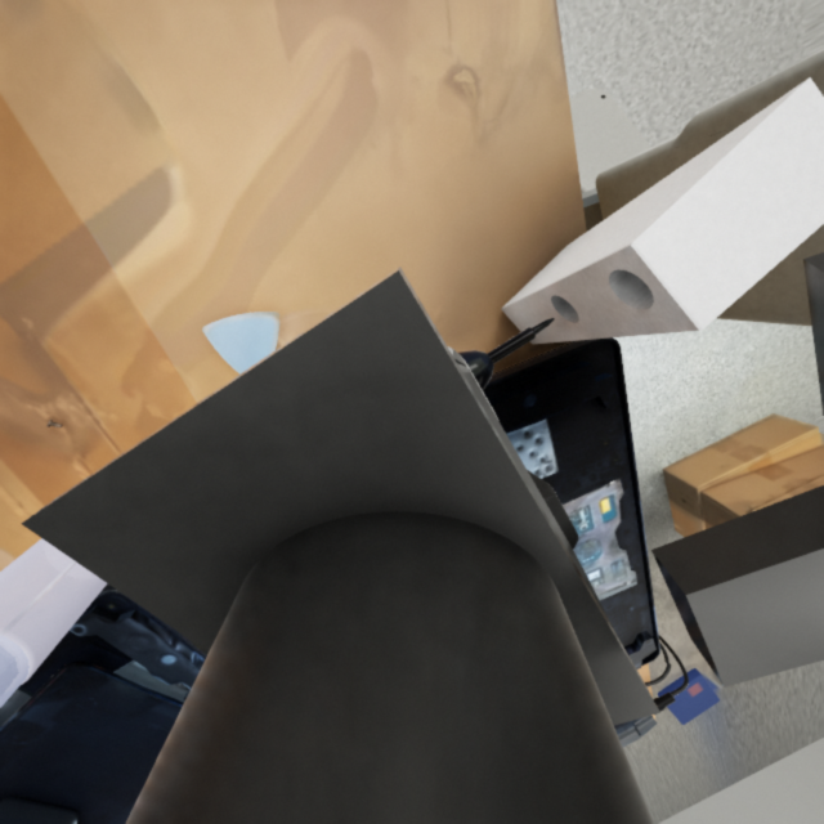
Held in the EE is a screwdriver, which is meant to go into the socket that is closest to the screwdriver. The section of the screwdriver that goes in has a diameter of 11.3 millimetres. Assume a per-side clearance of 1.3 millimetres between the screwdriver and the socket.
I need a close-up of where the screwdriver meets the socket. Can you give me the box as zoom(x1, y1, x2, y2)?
zoom(460, 290, 610, 440)
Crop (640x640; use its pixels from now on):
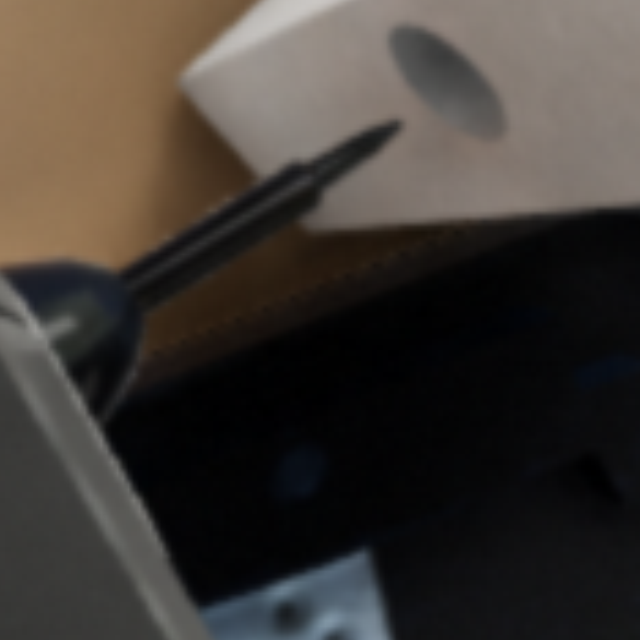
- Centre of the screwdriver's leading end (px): (400, 122)
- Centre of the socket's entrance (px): (446, 83)
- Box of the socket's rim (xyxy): [388, 24, 506, 140]
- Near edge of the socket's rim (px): (470, 61)
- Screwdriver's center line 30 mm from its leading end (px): (117, 301)
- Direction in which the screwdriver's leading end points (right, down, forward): [0.84, -0.53, -0.10]
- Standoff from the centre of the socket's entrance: 4.4 mm
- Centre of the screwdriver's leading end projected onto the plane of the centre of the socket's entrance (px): (437, 88)
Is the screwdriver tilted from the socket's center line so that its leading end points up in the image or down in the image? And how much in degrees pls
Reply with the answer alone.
Down, 11 degrees
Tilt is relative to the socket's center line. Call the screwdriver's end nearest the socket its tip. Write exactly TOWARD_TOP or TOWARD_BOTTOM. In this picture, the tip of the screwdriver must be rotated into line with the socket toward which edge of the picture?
TOWARD_TOP
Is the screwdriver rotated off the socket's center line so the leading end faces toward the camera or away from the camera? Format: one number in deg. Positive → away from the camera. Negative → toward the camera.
1
